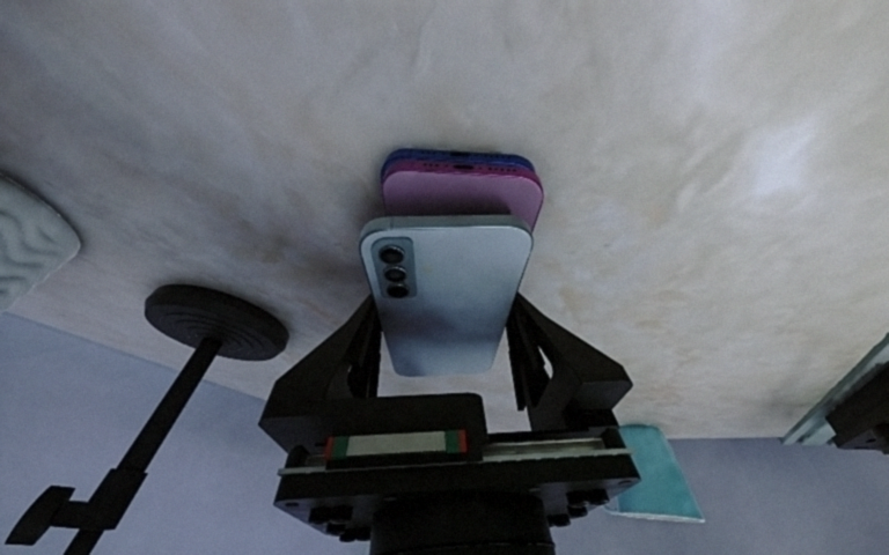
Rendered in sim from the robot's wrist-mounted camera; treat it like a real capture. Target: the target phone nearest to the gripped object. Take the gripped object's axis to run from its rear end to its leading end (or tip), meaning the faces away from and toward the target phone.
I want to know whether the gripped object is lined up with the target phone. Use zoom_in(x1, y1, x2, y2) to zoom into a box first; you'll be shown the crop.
zoom_in(220, 80, 630, 490)
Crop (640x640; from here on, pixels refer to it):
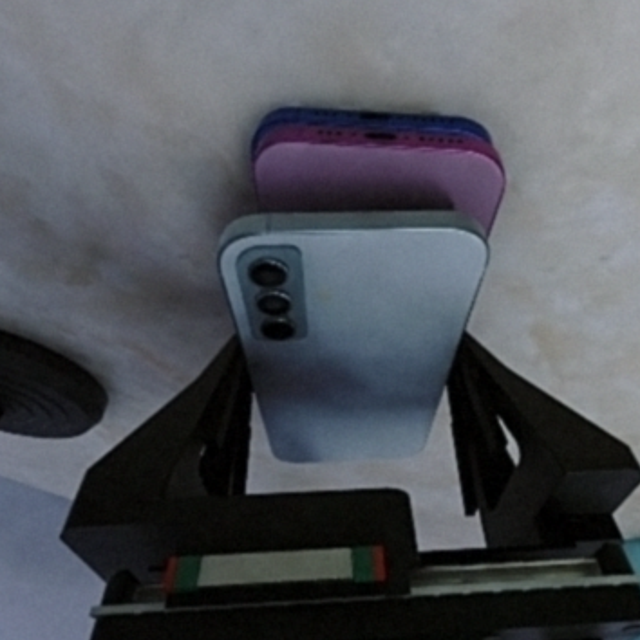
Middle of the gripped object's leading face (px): [350, 367]
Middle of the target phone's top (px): [366, 318]
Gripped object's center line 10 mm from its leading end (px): [351, 390]
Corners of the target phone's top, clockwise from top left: [242, 135], [518, 152], [430, 412], [290, 400]
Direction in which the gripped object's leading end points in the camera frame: [-0.05, -0.77, 0.64]
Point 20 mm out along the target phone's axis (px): [362, 362]

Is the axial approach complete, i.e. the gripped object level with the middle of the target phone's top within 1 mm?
No
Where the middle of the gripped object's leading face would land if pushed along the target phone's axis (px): [353, 330]

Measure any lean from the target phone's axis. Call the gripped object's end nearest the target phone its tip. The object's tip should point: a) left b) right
b

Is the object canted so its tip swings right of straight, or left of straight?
Left

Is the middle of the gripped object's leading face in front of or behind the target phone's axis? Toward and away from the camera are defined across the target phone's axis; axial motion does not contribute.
Behind

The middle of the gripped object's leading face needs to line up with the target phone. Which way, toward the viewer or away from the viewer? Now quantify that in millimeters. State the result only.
Toward, 8.4 mm
